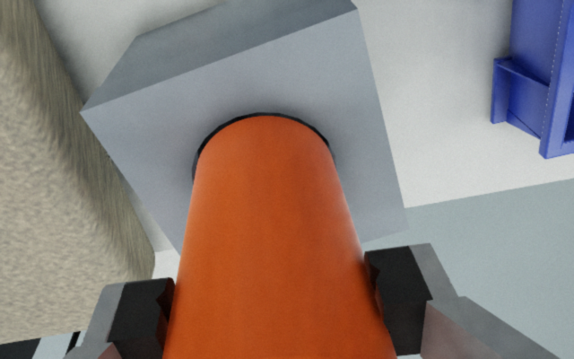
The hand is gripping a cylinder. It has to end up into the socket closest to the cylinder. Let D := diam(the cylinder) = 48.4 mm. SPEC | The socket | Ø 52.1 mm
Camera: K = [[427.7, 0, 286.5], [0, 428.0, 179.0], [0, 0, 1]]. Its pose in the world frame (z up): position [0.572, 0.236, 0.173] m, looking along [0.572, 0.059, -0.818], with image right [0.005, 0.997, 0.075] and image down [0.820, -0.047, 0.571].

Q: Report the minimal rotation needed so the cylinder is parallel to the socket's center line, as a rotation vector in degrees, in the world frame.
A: [0, 1, 0]

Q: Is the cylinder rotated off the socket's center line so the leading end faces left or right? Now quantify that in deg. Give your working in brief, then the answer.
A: Leading end at (266, 177)
50 mm back along its center line: (273, 285)
If it were straight, that would be at (272, 288)
The difference has a component of 0.9 px right
At about 3.91 px/mm, that's 0.9 / 3.91 = 0.2 mm
Its tail end leans asin(0.2 / 50) = 0° that way
Final answer: 0°

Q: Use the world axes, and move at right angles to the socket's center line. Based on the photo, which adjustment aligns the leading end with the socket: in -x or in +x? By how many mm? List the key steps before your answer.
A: Move right ≈ -0.2 mm, along [-0.02, 1.00, 0.00]
Move away from the camera ≈ 2.7 mm, along [1.00, 0.02, 0.00]
x: -0.2 × -0.02 + 2.7 × 1.0 = 2.7 mm
Final answer: +x, 2.7 mm

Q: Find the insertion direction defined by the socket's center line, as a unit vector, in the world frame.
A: [0.00, 0.00, -1.00]

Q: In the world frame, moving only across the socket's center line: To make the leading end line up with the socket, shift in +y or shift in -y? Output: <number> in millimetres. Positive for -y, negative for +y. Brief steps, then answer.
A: Move right ≈ -0.2 mm, along [-0.02, 1.00, 0.00]
Move away from the camera ≈ 2.7 mm, along [1.00, 0.02, 0.00]
y: -0.2 × 1.0 + 2.7 × 0.02 = -0.1 mm
Final answer: 0.1

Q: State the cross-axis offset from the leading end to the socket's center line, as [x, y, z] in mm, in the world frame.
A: [2.8, -0.2, 0.0]

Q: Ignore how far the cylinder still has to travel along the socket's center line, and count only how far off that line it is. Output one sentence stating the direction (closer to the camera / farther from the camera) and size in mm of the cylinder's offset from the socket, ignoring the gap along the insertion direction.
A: The cylinder is 2.7 mm closer to the camera.

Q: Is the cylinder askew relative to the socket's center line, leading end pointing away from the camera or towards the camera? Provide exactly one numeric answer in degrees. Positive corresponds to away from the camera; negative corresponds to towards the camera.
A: 1

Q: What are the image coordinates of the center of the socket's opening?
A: (265, 178)

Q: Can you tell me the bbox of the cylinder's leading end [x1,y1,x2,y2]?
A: [196, 114, 333, 230]

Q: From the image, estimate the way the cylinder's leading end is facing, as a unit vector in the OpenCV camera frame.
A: [-0.08, -0.56, 0.83]

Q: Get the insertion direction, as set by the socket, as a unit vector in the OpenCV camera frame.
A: [-0.08, -0.57, 0.82]

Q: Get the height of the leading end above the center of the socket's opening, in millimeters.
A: 3.6 mm

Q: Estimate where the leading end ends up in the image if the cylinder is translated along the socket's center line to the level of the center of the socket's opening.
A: (265, 171)

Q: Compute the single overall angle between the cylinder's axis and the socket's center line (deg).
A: 1°
